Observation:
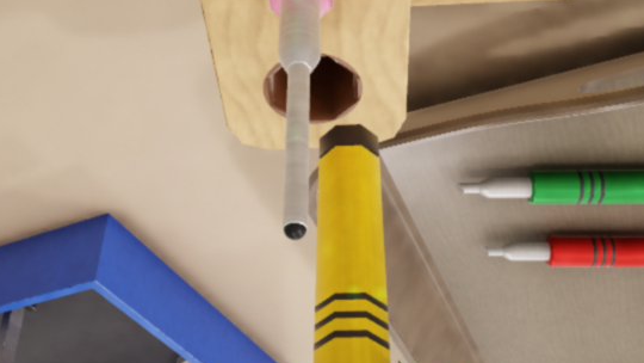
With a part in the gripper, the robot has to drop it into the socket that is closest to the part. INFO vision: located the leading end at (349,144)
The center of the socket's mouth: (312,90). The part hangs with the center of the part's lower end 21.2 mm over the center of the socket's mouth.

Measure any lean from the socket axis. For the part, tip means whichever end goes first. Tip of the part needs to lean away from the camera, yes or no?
No
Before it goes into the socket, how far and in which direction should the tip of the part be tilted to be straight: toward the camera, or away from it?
8.0° toward the camera
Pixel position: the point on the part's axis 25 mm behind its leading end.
(350,225)
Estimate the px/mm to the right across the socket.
4.1
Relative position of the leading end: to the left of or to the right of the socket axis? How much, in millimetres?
8.4 mm right
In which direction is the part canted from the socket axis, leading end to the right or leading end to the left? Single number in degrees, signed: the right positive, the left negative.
0.8
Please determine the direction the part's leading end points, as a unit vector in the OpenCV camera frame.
[0.04, -0.69, 0.73]
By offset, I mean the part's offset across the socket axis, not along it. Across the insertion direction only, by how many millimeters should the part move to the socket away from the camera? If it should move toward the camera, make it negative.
+4.0 mm
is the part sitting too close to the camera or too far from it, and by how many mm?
too close to the camera, 4.0 mm
